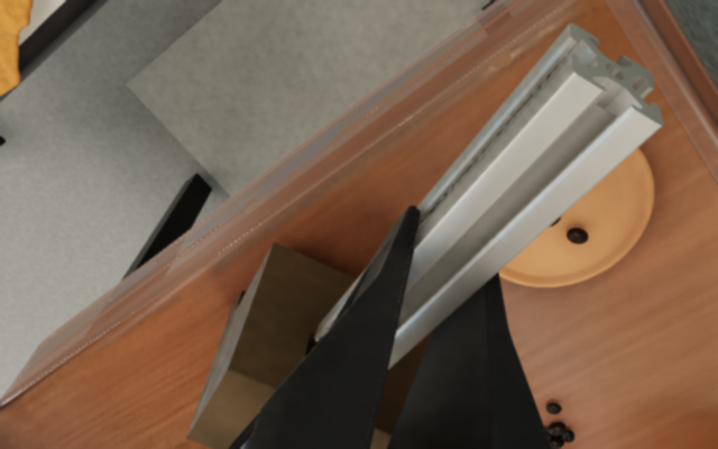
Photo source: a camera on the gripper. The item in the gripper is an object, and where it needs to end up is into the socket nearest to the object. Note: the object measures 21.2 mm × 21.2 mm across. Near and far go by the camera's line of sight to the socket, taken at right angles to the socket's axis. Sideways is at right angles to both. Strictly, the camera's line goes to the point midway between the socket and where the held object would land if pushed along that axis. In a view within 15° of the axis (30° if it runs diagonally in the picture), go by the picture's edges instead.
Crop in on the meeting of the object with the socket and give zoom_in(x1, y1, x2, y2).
zoom_in(190, 140, 480, 430)
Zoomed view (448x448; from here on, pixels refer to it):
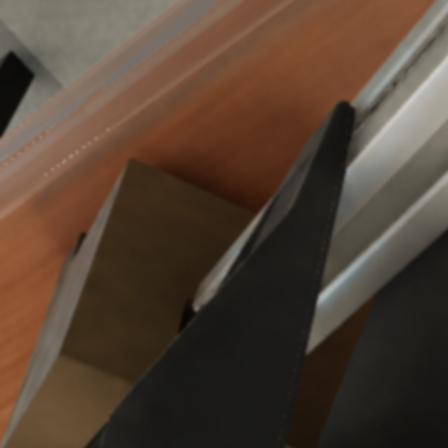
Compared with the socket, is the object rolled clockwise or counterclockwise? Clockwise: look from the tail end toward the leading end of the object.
Clockwise
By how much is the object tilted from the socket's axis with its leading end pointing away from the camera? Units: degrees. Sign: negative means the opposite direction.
6
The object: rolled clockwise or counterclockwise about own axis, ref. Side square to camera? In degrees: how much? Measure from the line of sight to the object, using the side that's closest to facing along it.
24° counterclockwise
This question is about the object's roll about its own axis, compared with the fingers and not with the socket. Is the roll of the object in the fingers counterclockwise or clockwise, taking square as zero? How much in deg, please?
3° clockwise
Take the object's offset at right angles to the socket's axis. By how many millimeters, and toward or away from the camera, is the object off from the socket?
3.0 mm toward the camera.
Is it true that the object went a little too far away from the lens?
No
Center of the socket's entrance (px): [221, 350]
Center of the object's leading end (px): [229, 338]
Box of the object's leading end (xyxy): [174, 281, 279, 399]
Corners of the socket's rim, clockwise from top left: [187, 296], [269, 331], [257, 408], [168, 371]
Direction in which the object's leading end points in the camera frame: [-0.43, 0.58, 0.69]
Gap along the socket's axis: 8.3 mm
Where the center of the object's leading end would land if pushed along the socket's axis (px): [214, 358]
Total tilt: 7°
